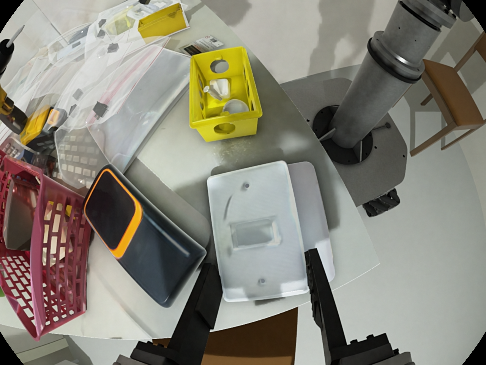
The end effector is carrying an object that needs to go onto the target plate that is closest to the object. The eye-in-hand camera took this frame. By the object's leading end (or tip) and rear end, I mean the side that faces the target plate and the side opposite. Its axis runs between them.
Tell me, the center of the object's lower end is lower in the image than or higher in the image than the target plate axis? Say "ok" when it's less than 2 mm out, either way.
lower
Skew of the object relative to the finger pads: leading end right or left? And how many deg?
Can't tell exactly from this view: probably between 13 degrees left and 16 degrees right. A closer look or another angle would help.
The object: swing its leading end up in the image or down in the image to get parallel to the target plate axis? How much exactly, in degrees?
0 degrees
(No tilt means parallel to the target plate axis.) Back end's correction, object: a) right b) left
a
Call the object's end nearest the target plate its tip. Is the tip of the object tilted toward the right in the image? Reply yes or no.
yes
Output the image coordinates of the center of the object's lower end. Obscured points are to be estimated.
[255, 233]
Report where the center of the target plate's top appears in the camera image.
[291, 227]
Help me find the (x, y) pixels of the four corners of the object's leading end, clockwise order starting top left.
[207, 177], [285, 159], [310, 291], [224, 301]
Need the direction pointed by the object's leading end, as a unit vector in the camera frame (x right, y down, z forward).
[0.24, 0.24, 0.94]
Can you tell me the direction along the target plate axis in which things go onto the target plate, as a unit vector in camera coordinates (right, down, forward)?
[0.09, 0.25, 0.96]
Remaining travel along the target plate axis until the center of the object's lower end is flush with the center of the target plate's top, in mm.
Hard to tell when looking along the axis: about 4 to 22 mm. A look from the side would help.
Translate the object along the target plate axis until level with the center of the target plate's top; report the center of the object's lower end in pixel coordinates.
[256, 233]
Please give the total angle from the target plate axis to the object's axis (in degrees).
8
